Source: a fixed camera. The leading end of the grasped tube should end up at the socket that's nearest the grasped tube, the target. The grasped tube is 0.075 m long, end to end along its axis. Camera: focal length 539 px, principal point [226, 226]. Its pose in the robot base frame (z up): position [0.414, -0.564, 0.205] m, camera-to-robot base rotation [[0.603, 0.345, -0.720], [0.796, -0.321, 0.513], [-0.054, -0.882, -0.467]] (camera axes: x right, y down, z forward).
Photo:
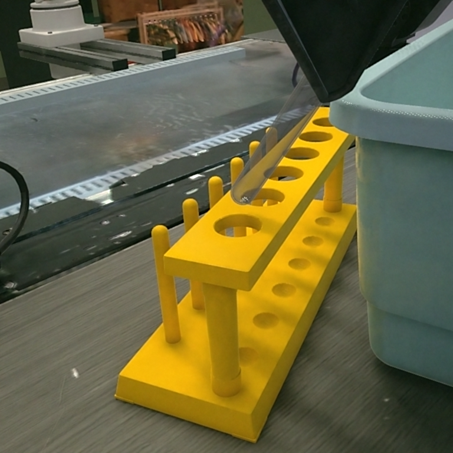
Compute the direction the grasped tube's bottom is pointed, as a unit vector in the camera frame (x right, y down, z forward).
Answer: [-0.42, 0.61, 0.68]
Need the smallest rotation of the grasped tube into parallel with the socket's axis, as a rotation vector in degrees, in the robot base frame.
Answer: [11, -32, 0]
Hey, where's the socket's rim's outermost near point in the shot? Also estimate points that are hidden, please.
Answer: [238, 236]
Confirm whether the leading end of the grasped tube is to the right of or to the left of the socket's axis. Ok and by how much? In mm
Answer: 0.3 mm right
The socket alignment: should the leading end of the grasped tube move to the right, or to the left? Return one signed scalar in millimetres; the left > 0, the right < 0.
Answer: 0.3
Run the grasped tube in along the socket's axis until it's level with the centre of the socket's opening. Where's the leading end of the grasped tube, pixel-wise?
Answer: [238, 214]
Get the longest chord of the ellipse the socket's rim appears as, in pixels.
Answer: 48
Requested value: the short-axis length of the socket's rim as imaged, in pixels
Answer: 22
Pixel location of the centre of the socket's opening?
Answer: [237, 225]
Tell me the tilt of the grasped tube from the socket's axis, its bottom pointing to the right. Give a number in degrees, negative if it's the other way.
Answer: -28
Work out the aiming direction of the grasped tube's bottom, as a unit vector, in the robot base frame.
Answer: [-0.53, -0.18, -0.83]
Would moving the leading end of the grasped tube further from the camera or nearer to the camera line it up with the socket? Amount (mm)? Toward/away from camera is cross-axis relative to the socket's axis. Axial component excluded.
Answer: 10.3 mm nearer
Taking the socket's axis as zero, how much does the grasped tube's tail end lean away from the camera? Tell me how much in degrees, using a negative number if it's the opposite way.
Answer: -21
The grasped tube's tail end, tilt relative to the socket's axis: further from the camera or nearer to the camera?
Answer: Nearer
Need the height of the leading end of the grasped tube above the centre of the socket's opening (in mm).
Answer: 7.3
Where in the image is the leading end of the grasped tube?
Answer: [237, 200]
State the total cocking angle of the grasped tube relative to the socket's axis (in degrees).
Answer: 34
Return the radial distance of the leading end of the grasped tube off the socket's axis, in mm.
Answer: 10.3
